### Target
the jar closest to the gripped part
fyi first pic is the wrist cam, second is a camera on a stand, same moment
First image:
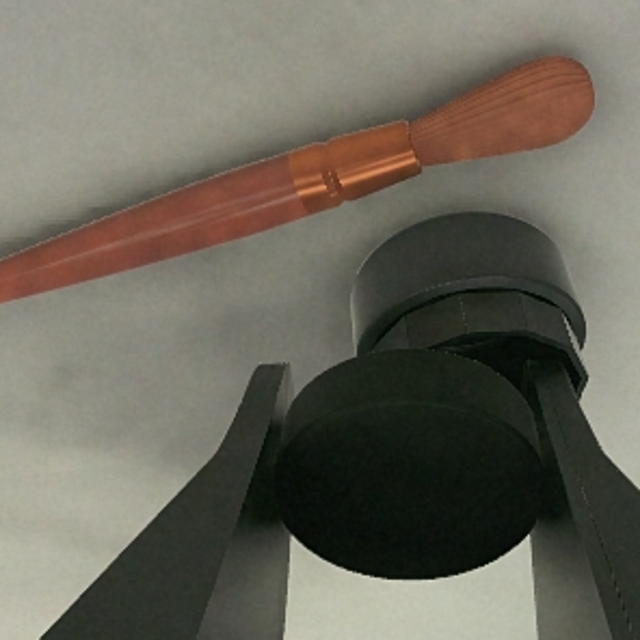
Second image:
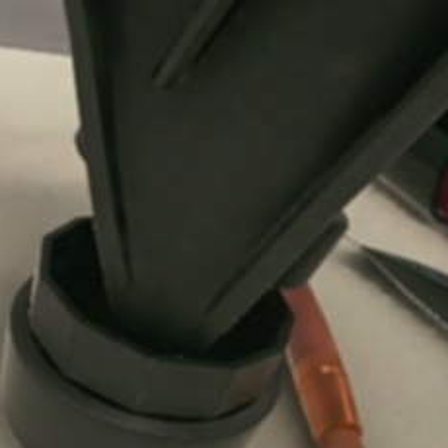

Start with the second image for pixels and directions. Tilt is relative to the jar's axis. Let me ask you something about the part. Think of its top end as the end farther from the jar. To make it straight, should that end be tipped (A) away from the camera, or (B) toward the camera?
B
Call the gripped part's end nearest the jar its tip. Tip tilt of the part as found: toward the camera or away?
As found, the tip is tilted 5° toward the camera.
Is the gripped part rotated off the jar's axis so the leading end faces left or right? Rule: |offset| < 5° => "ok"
left
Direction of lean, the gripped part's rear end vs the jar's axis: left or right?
right
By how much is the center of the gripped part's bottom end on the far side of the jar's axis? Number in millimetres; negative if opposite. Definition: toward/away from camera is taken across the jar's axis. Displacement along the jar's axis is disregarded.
+14.8
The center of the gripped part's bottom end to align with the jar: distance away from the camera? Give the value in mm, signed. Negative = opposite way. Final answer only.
-14.8
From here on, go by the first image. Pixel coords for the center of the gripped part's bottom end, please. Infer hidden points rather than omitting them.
x=409, y=445
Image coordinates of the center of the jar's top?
x=480, y=398
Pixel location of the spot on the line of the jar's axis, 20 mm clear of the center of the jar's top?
x=500, y=492
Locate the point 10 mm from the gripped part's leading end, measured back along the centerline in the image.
x=409, y=487
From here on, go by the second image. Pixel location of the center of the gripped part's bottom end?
x=195, y=201
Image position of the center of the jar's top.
x=171, y=277
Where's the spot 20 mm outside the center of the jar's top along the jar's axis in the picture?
x=213, y=158
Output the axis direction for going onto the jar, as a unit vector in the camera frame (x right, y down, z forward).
[-0.30, 0.85, 0.43]
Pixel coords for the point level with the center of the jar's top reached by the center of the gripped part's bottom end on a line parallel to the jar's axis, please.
x=182, y=239
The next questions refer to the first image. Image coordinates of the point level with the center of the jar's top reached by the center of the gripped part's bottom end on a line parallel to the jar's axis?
x=405, y=411
